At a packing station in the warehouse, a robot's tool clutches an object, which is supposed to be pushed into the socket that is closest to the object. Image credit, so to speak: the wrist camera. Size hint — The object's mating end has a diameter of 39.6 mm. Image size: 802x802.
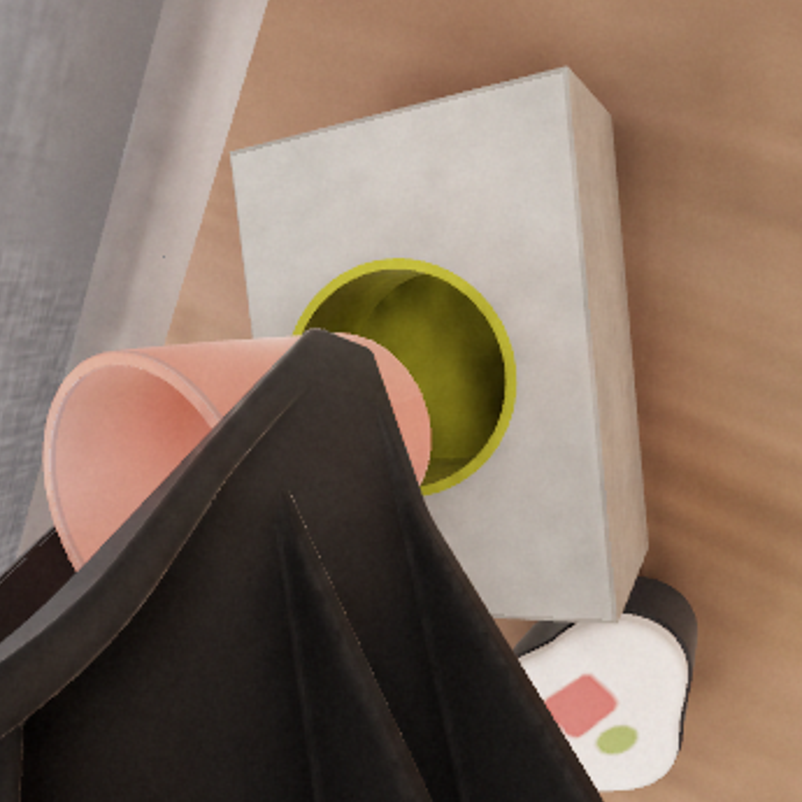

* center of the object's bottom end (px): (355, 424)
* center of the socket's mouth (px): (393, 381)
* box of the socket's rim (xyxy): [293, 269, 504, 488]
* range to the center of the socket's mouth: 16.3 cm
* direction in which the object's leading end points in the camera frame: [0.66, -0.23, 0.72]
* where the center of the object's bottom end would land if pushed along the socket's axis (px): (369, 419)

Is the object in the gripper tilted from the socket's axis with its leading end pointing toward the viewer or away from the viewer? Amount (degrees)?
toward, 13°

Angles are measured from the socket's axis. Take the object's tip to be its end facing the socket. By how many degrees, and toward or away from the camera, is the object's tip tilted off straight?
13 degrees, toward the camera.

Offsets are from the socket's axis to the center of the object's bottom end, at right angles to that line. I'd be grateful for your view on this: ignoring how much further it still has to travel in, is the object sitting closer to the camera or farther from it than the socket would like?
farther

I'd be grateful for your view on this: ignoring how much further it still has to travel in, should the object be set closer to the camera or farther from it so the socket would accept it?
closer
